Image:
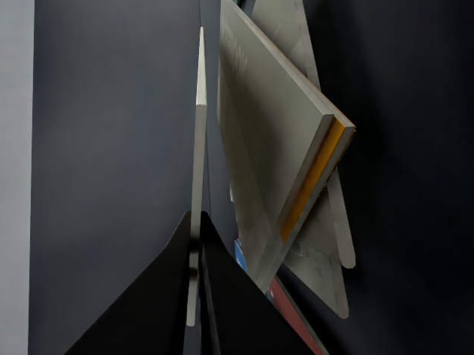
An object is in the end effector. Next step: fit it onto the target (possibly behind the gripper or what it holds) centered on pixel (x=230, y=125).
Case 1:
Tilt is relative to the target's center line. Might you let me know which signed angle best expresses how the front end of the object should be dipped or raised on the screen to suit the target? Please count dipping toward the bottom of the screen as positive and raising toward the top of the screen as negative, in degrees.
-5.0°
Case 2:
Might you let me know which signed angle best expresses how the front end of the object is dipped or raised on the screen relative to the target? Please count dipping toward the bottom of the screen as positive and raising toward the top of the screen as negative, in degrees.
+5.0°
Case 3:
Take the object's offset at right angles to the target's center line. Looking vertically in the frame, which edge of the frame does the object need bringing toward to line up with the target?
The top edge
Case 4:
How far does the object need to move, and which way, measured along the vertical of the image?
6.7 mm toward the top
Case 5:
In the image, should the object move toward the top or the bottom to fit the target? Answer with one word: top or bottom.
top
